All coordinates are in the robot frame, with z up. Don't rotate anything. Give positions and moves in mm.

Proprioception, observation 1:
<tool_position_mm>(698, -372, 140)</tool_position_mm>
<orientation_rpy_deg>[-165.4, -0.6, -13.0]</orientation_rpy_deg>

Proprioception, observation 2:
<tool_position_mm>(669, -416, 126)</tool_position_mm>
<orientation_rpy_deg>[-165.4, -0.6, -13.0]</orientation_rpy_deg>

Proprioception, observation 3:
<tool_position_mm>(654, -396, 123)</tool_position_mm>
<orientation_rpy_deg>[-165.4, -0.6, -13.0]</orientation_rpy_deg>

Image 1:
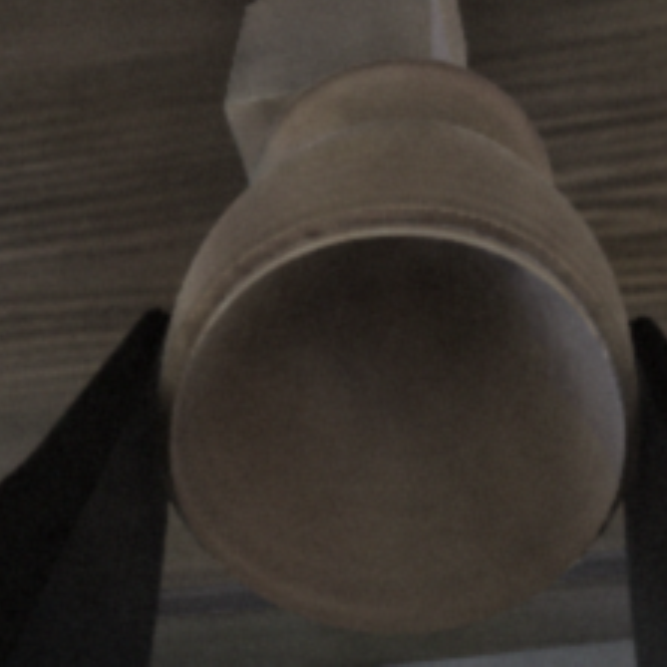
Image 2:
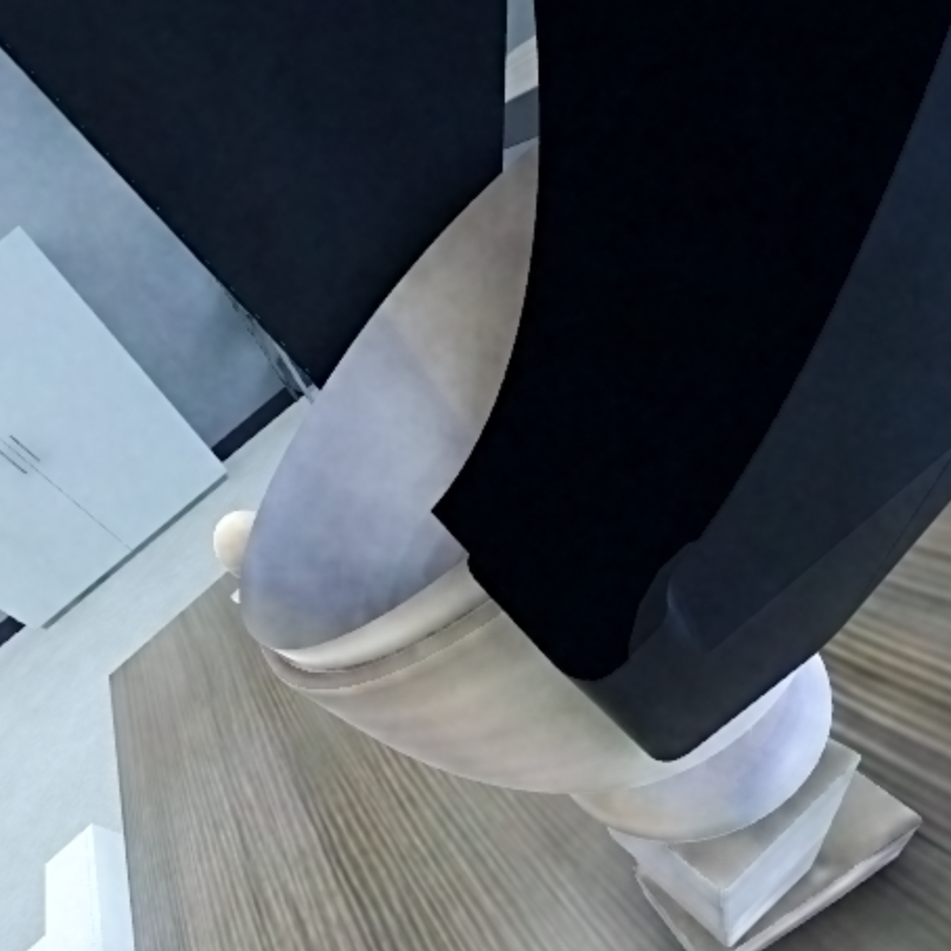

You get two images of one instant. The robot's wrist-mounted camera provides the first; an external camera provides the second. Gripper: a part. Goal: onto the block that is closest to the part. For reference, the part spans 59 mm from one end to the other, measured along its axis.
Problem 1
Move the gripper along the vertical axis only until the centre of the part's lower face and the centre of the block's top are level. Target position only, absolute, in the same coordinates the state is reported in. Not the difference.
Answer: (654, -396, 117)

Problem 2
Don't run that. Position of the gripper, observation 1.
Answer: (698, -372, 140)
